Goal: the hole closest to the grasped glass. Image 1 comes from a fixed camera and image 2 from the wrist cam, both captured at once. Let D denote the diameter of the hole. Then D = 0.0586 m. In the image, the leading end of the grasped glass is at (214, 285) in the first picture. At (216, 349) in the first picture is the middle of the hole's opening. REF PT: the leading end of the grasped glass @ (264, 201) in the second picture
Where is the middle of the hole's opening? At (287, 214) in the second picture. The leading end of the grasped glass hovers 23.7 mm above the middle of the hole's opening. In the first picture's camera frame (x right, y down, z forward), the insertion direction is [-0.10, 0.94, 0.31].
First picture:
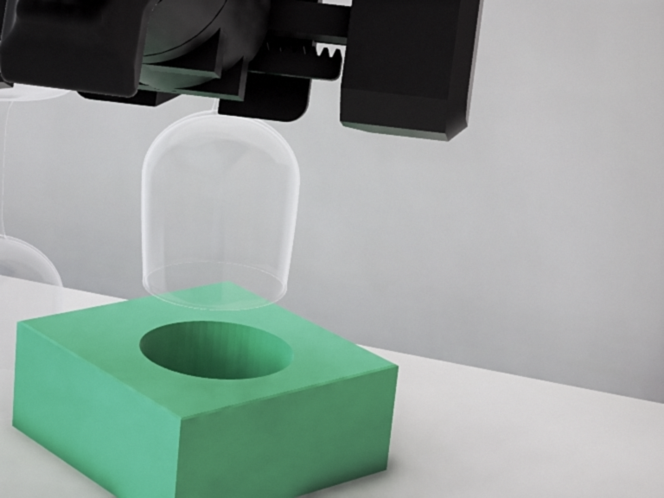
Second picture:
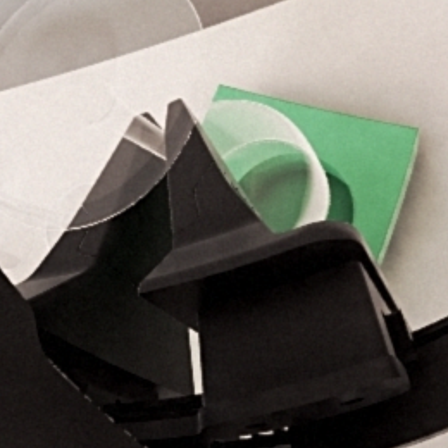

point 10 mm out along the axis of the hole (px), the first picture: (218, 324)
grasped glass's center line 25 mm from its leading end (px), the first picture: (218, 222)
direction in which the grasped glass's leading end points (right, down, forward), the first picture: [-0.08, 0.94, 0.32]
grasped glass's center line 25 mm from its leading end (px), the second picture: (245, 191)
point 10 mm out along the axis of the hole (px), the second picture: (282, 211)
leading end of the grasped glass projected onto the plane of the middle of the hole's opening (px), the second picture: (277, 209)
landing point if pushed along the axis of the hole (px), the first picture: (209, 344)
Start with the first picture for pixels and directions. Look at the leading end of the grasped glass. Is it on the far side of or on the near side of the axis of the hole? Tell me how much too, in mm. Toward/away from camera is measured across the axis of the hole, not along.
4.5 mm to the far side
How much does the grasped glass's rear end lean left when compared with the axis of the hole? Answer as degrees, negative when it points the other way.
0.9
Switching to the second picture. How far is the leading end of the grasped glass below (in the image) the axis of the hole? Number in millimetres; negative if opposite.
-3.0
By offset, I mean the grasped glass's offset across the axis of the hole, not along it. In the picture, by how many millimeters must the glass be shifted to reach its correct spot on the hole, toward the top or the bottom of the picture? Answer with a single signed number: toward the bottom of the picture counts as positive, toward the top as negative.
+3.0 mm
